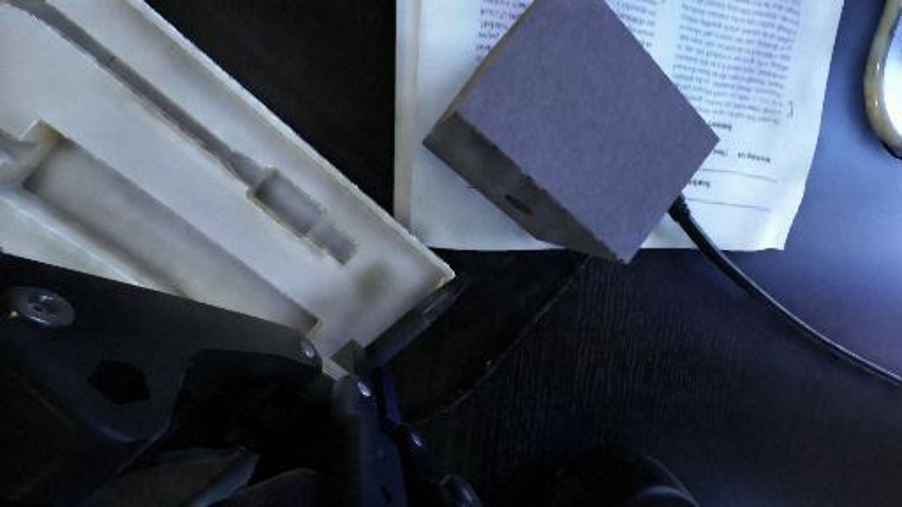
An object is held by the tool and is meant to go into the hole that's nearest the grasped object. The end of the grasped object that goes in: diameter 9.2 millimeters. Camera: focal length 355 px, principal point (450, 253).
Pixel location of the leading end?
(467, 276)
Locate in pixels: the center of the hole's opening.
(519, 205)
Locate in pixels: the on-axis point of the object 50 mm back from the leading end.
(364, 363)
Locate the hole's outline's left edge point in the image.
(505, 195)
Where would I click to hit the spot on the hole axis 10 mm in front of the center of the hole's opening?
(502, 227)
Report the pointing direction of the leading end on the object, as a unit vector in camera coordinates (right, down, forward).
[0.76, -0.65, 0.00]
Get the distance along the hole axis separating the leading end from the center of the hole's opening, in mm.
32 mm
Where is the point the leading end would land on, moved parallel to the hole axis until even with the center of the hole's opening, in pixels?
(519, 207)
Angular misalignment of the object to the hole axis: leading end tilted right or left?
right
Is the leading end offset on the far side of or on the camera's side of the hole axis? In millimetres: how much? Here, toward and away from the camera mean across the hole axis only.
Hard to tell from this view: probably between 7 mm to the camera's side and 5 mm to the far side. A closer look or another angle would help.
